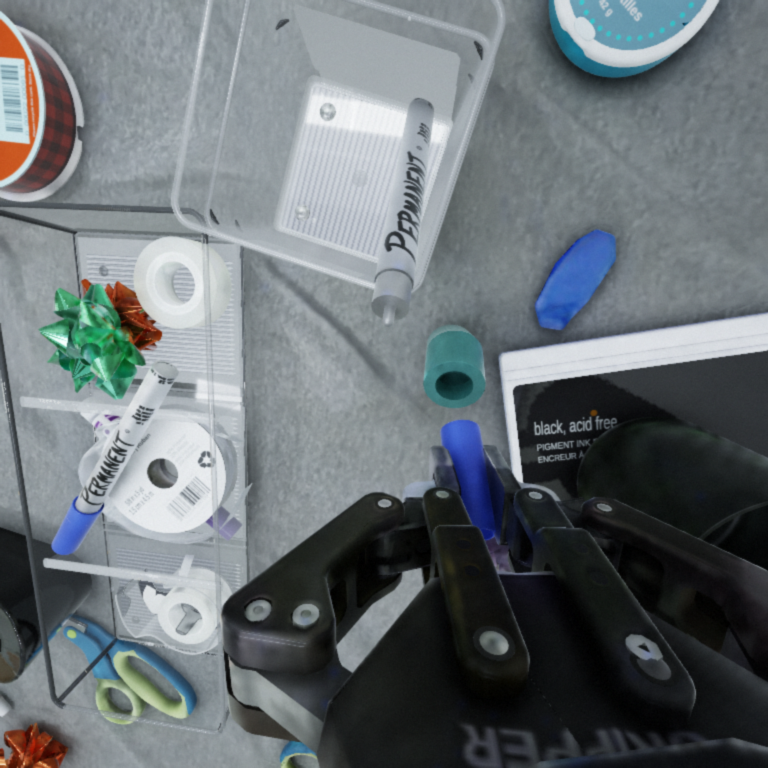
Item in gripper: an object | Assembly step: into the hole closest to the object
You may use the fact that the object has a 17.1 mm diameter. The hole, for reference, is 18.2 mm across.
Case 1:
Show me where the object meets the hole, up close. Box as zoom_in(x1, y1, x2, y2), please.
zoom_in(370, 320, 640, 590)
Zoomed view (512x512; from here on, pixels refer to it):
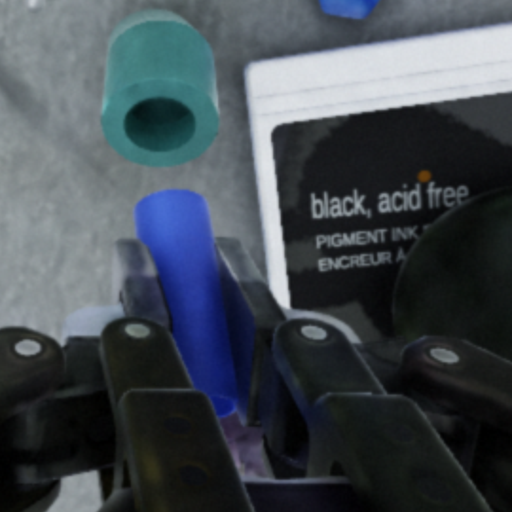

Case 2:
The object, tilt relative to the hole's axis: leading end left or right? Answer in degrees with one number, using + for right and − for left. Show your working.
Leading end at (170, 209)
30 mm back along its center line: (189, 334)
If it were straight, that would be at (171, 319)
The difference has a component of 17.6 px right
At about 5.08 px/mm, that's 17.6 / 5.08 = 3.5 mm
Its rear end leans asin(3.5 / 30) = 7° that way, so its leading end points left
Final answer: -7

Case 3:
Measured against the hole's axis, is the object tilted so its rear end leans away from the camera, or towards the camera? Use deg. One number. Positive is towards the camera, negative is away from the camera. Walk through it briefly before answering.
If it were straight, the object would be seen about 46° from end-on
It's seen about 58° from end-on
Its rear end leans 58 - 46 = 12° away from the camera, so its leading end points towards the camera
Final answer: -12

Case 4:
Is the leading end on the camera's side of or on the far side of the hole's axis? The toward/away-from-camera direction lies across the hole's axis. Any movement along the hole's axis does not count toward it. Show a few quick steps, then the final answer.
Leading end at (170, 209), hole at (159, 125)
Gap along the axis ≈ 28.1 mm
Pushed straight in, it lands at (169, 129)
Its miss has a component of 4.3 px away from the camera
Scale that way ≈ 2.99 px/mm
Offset = 4.3 / 2.99 = 1.4 mm
Final answer: far side

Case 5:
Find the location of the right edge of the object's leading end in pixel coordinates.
(208, 206)

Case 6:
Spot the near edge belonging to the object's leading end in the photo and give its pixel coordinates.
(171, 188)

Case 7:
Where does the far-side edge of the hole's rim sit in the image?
(159, 151)

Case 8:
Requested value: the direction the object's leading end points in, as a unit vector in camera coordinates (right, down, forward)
[-0.01, -0.77, 0.63]

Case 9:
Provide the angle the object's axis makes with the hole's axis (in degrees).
13
